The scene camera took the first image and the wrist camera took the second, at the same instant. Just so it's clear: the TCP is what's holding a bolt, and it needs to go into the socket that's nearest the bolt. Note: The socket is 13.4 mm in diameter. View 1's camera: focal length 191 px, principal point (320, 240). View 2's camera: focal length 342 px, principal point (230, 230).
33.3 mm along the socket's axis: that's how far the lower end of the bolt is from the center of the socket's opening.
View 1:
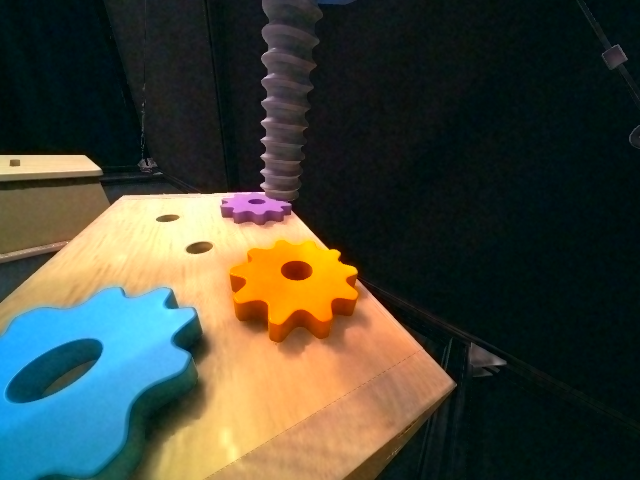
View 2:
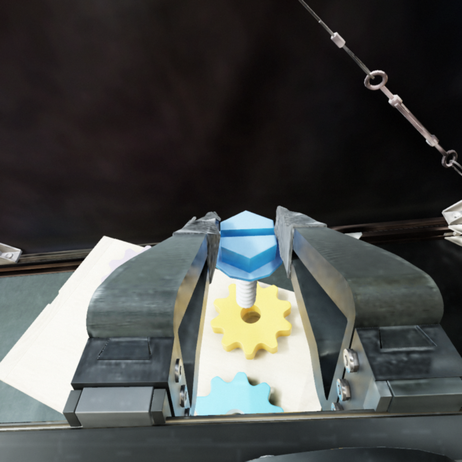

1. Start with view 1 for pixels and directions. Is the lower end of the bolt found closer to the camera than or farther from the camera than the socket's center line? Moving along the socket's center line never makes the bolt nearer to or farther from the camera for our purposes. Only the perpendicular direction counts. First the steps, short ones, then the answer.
View 1: lower end at (282, 195), socket at (297, 269)
View 2: lower end at (246, 299), socket at (250, 313)
Let g be the gap along the axis, d the offset away from view 1's camera, and s the offset to the right in view 1
s ≈ -6.2 mm
In view 1 it looks 22.9 mm out along the axis: 0.79 g + 0.62 d + 0.03 s = 22.9
In view 2 it looks -1.4 mm across the axis (right is positive): -0.65 d + 0.76 s = -1.4
Solving: g = 33.2 mm, d = -5.1 mm
=> closer
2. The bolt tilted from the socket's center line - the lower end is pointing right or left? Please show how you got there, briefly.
Lower end at (282, 195)
30 mm back along its center line: (291, 72)
If it were straight, that would be at (283, 72)
The difference has a component of 8.4 px right
At about 4.35 px/mm, that's 8.4 / 4.35 = 1.9 mm
Its back end leans asin(1.9 / 30) = 4° that way, so its lower end points left
=> left
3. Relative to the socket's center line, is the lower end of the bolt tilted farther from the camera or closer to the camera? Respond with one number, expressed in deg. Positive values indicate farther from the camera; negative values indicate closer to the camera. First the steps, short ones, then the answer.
If it were straight, the bolt would be seen about 74° from end-on
It's seen about 69° from end-on
Its back end leans 74 - 69 = 5° closer to the camera, so its lower end points farther from the camera
=> 5
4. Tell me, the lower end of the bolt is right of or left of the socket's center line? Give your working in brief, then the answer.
Lower end at (282, 195), socket at (297, 269)
Gap along the axis ≈ 33.3 mm
Pushed straight in, it lands at (281, 277)
Its miss has a component of 15.3 px left
Scale that way ≈ 2.45 px/mm
Offset = 15.3 / 2.45 = 6.2 mm
=> left
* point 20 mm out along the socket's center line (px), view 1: (299, 227)
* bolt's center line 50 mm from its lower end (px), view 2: (247, 245)
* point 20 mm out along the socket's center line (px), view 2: (248, 298)
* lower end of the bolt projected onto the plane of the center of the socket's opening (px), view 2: (250, 325)
